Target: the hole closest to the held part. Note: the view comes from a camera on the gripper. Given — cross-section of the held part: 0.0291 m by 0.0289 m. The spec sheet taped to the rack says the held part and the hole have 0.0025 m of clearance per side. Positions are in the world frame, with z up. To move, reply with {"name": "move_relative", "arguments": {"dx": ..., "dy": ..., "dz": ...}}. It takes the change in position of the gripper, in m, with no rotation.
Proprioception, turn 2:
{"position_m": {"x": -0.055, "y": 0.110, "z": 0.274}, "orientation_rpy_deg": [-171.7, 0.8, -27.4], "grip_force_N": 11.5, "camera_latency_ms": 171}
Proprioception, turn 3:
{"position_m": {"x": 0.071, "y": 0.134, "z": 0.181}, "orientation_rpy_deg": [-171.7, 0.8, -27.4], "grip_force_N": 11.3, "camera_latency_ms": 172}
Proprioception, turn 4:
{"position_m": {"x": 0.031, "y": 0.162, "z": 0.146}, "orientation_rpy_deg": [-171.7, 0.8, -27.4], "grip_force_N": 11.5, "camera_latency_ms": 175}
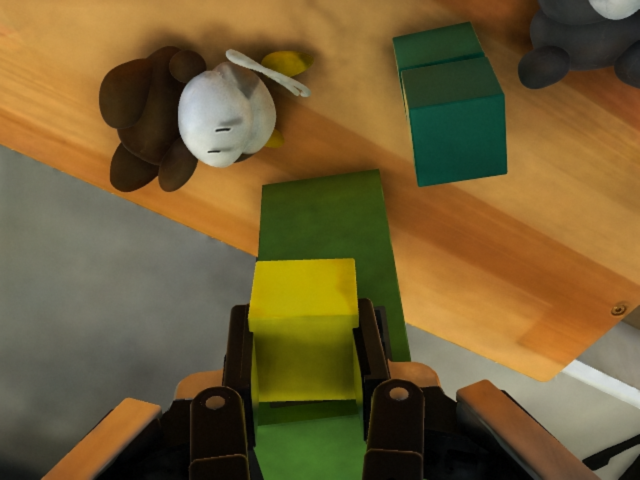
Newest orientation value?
[-171.7, 0.8, -27.4]
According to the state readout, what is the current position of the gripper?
{"x": 0.031, "y": 0.162, "z": 0.146}
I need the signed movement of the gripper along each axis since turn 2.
{"x": 0.086, "y": 0.052, "z": -0.128}
